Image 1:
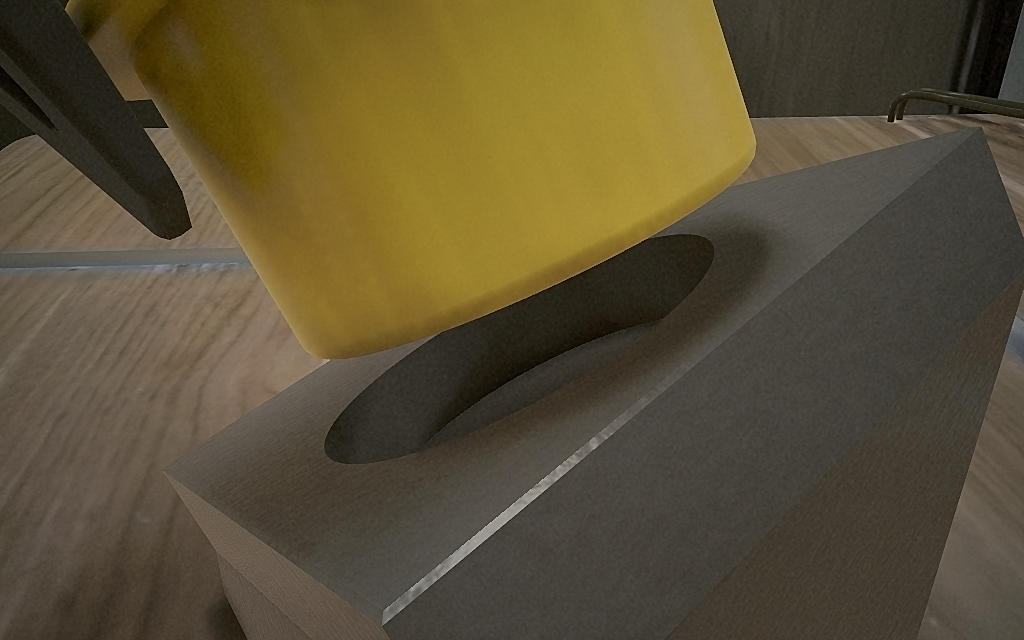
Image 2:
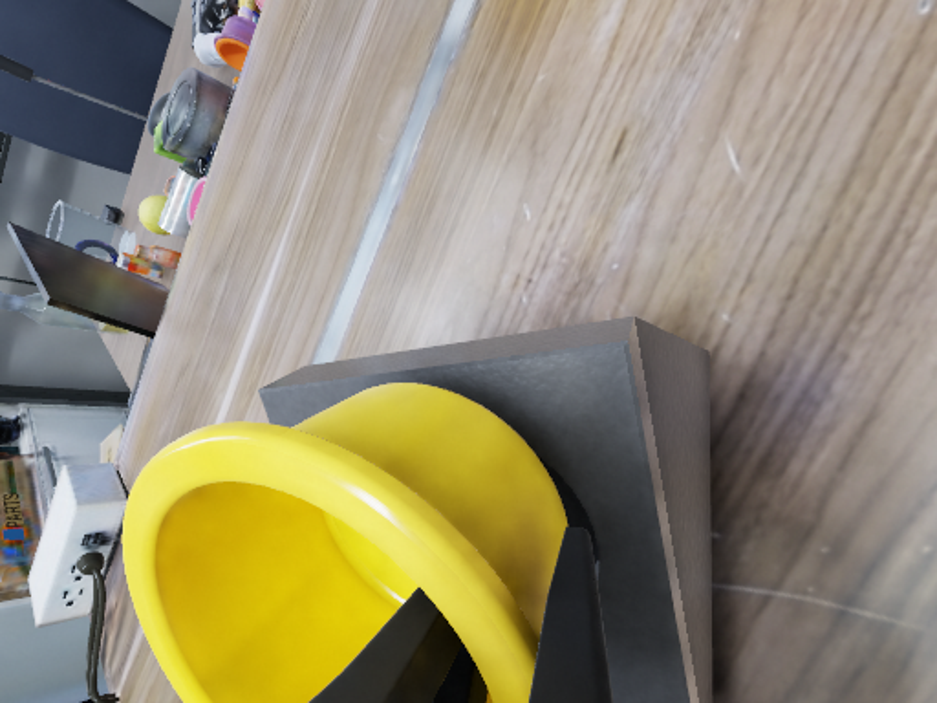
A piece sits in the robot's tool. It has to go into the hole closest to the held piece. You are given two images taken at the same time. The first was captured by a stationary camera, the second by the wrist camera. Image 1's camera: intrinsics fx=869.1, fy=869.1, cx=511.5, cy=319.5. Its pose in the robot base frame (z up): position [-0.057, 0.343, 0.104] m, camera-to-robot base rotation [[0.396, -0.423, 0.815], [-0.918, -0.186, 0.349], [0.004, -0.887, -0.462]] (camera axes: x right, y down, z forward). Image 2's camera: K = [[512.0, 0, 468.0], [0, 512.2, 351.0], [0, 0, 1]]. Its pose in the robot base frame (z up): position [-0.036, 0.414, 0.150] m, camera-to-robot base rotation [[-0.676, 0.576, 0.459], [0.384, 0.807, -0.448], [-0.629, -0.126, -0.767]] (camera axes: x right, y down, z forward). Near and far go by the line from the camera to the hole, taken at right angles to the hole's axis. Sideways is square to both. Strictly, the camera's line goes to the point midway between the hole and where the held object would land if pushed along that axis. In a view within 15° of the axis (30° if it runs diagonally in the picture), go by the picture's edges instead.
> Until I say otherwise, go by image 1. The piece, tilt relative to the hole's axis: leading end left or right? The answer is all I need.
left

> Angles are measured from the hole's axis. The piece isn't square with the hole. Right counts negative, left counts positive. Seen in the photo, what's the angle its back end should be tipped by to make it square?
3°

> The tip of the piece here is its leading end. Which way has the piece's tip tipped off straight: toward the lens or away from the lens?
Toward the lens, by 2°.

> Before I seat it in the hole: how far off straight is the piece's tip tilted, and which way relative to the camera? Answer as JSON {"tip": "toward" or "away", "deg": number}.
{"tip": "toward", "deg": 2}

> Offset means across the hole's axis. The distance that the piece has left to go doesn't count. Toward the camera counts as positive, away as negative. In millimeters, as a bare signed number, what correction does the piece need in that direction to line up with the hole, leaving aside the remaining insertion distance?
-17.1
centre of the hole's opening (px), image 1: [513, 337]
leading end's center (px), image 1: [529, 253]
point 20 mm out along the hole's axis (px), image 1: [455, 230]
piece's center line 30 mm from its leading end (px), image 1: [438, 51]
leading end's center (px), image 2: [434, 509]
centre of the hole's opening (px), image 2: [468, 540]
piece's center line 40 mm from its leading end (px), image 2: [328, 640]
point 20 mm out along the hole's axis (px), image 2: [440, 592]
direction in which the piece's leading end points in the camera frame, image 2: [0.40, -0.31, 0.86]
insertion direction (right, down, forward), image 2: [0.35, -0.30, 0.89]
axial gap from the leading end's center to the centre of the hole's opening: 13.9 mm
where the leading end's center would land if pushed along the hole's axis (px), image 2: [455, 479]
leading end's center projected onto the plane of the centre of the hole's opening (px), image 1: [573, 337]

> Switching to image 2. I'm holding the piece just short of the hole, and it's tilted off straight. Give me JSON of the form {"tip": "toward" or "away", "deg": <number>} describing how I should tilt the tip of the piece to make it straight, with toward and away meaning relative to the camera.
{"tip": "away", "deg": 2}

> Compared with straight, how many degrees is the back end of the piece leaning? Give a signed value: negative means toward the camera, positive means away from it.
+2°
